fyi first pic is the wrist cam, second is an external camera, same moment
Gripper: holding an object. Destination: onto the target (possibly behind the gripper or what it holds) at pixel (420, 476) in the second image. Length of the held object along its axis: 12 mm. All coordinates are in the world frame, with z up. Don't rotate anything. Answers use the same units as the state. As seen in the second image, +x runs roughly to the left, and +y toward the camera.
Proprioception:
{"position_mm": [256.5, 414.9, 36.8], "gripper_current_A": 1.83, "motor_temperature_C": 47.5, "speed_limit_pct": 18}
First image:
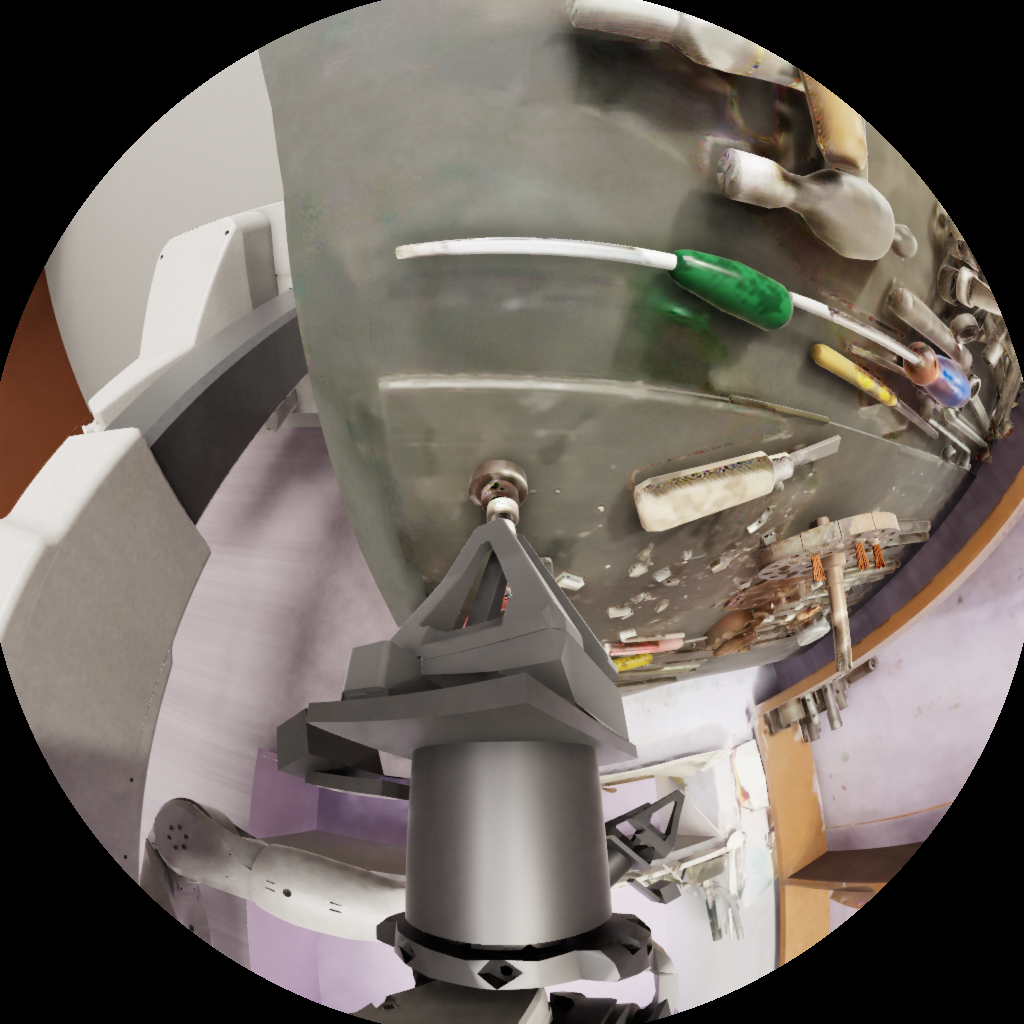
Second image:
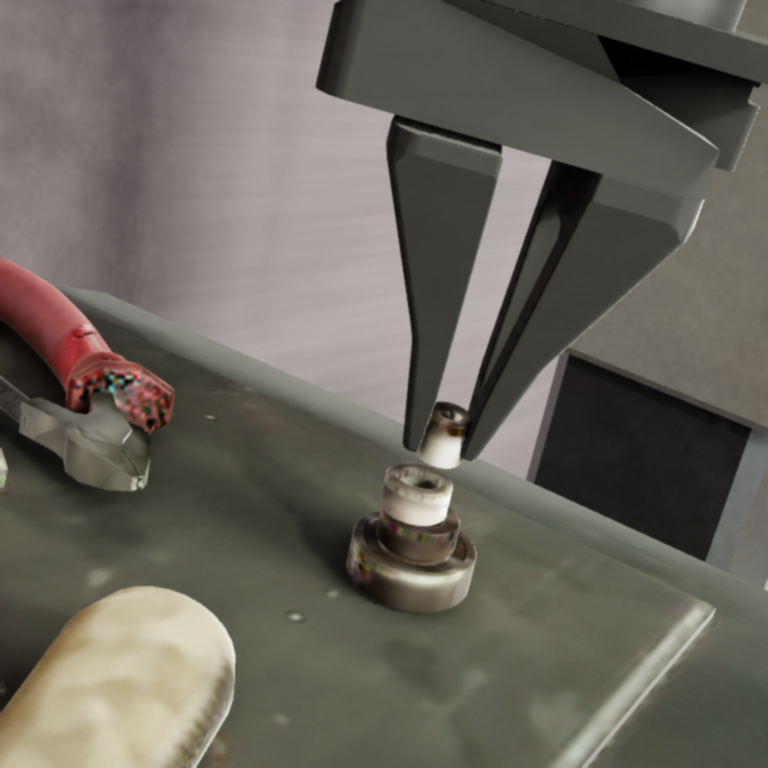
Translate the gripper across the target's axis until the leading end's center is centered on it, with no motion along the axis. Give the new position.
[259.2, 413.7, 36.8]
